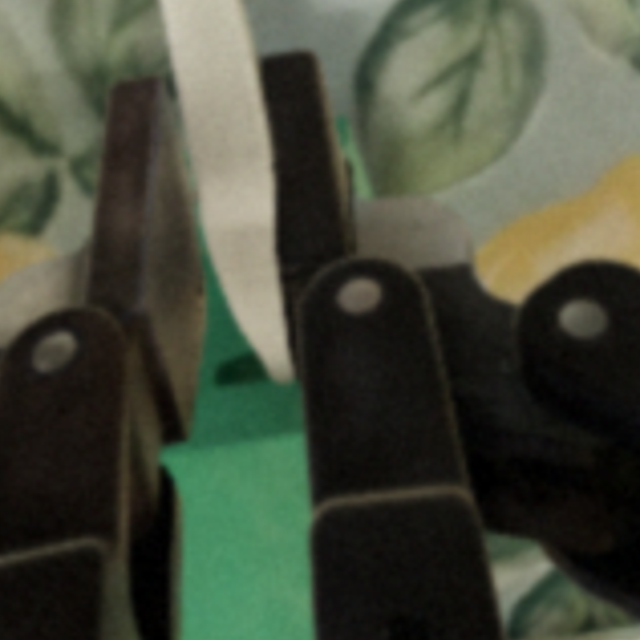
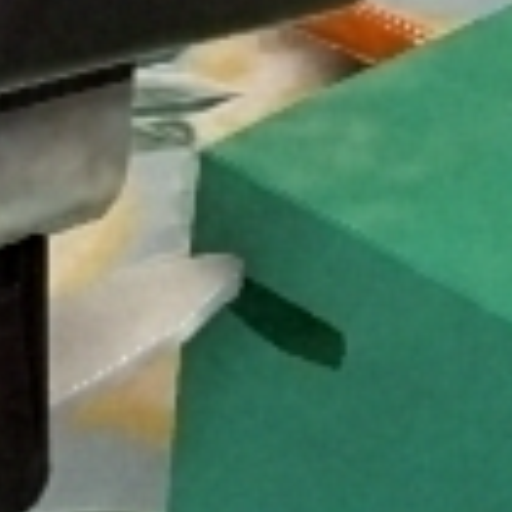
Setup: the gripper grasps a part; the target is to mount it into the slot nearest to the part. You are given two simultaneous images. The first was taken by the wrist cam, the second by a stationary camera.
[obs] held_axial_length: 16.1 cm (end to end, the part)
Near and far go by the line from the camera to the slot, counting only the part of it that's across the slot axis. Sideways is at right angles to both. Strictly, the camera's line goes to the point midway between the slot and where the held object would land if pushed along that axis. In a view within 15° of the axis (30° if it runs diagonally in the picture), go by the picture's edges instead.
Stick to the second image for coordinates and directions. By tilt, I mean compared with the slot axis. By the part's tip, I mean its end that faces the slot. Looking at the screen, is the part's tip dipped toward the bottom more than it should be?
Yes

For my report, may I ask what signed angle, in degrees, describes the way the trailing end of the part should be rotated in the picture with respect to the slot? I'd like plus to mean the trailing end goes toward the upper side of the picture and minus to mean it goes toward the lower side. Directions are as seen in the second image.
-3°

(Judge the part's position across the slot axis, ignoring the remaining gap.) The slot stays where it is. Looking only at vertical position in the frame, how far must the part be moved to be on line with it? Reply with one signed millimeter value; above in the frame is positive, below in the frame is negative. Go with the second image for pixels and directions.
-6.3 mm

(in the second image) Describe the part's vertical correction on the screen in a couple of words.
Move it down

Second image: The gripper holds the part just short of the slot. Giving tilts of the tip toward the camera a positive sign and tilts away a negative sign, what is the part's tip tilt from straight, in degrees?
+6°

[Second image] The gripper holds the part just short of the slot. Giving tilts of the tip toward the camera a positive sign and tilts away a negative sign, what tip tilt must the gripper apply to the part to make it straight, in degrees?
-6°
